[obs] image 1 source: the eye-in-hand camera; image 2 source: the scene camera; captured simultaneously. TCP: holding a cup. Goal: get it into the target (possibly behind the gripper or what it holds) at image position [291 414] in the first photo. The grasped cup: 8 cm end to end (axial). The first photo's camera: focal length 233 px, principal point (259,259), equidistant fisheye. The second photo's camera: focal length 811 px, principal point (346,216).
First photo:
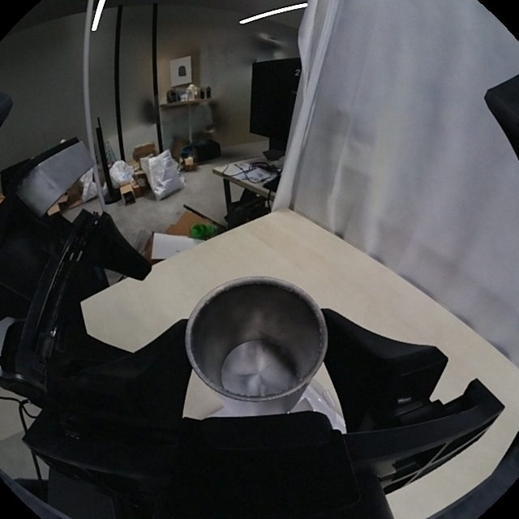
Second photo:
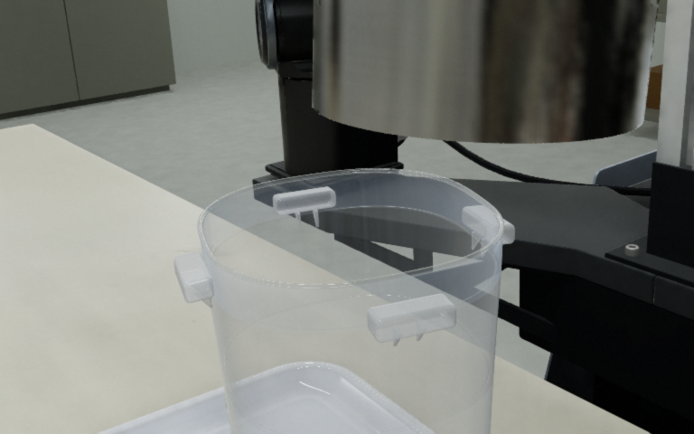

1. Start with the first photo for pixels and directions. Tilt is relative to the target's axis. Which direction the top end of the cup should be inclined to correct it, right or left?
It should be inclined to the right.
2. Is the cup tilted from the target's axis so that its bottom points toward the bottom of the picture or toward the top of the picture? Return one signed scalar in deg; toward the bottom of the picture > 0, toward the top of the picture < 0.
-3
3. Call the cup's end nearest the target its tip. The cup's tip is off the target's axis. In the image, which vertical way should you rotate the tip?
Down
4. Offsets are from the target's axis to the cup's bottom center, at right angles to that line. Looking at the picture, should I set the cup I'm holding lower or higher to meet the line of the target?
lower
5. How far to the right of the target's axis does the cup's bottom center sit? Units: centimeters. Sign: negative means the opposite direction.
-2.82
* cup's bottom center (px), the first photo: (259,378)
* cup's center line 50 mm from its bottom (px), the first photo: (257,354)
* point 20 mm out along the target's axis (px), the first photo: (295,409)
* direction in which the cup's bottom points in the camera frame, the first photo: [0.02, 0.72, 0.69]
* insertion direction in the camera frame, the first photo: [-0.03, 0.75, 0.66]
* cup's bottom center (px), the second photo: (473,106)
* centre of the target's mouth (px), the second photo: (350,217)
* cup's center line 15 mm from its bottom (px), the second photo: (478,35)
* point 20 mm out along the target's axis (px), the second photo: (347,142)
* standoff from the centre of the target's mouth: 3.37 cm
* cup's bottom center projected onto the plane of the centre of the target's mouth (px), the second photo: (470,250)
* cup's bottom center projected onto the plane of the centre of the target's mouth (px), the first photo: (258,390)
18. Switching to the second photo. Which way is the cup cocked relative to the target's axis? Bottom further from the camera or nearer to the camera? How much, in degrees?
nearer, 3°
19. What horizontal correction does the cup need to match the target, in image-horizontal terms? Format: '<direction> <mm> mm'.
left 29.0 mm
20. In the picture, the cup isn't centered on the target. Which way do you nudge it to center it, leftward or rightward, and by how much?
Leftward, 29.0 mm
